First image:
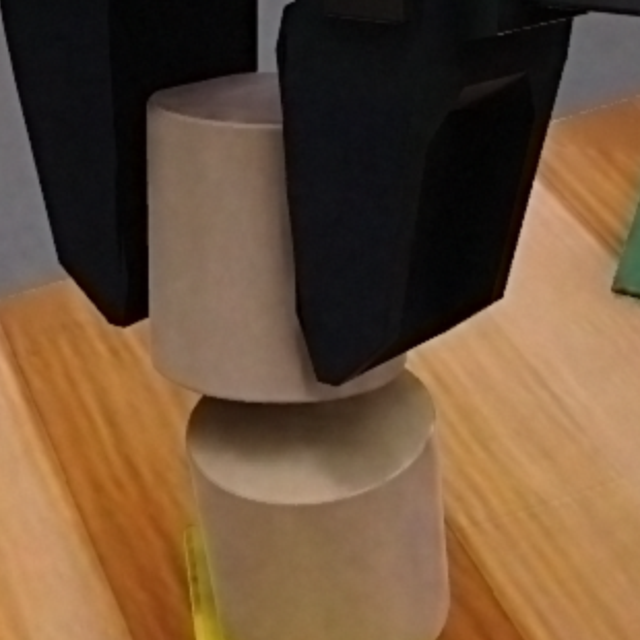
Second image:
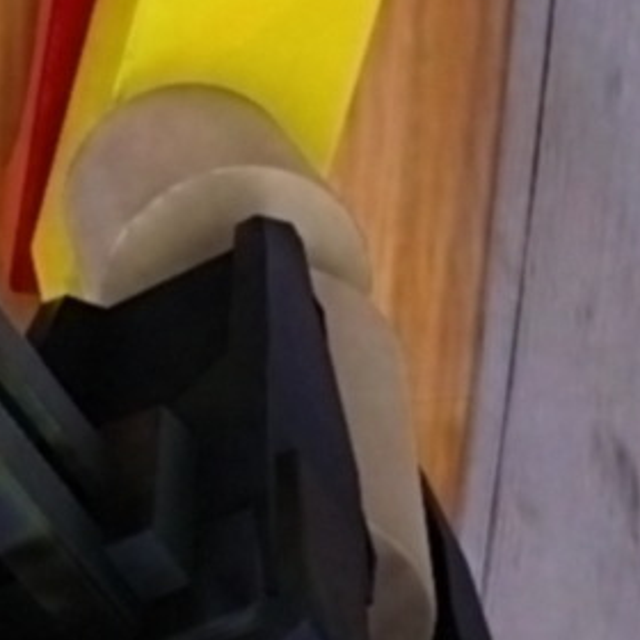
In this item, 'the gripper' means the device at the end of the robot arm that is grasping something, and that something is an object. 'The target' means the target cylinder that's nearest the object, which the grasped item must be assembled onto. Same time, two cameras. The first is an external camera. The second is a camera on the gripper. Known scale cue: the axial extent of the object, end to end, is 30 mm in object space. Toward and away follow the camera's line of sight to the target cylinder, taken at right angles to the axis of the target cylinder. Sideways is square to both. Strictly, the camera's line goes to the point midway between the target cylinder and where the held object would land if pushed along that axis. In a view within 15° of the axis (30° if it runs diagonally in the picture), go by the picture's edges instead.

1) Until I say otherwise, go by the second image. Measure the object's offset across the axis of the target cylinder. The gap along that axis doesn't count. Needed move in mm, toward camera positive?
5.8 mm

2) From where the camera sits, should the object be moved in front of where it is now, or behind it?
in front

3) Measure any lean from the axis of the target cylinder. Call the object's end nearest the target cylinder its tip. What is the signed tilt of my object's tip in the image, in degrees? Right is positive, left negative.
18°

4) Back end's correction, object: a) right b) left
a

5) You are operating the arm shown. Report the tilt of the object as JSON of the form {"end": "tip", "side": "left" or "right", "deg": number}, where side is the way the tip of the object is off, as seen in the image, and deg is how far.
{"end": "tip", "side": "right", "deg": 18}

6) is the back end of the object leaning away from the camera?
yes

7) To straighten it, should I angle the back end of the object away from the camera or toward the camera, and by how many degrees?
Toward the camera, 7 degrees
